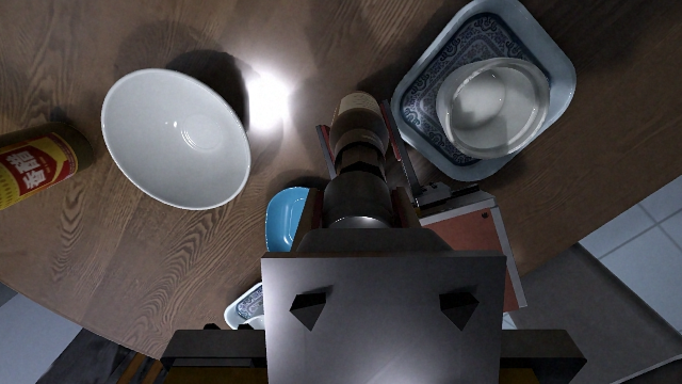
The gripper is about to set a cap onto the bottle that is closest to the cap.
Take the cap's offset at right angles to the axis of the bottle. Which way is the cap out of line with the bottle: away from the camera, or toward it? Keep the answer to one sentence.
It is out of line away from the camera.

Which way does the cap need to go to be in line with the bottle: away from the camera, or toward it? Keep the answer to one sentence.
It needs to go toward the camera.

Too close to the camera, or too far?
Too far.

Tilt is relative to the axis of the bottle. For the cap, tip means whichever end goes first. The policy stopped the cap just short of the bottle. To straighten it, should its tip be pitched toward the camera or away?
Its tip should be pitched away from the camera.

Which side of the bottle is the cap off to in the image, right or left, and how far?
Left, 2.2 mm

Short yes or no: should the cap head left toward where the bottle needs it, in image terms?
No

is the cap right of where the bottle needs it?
no
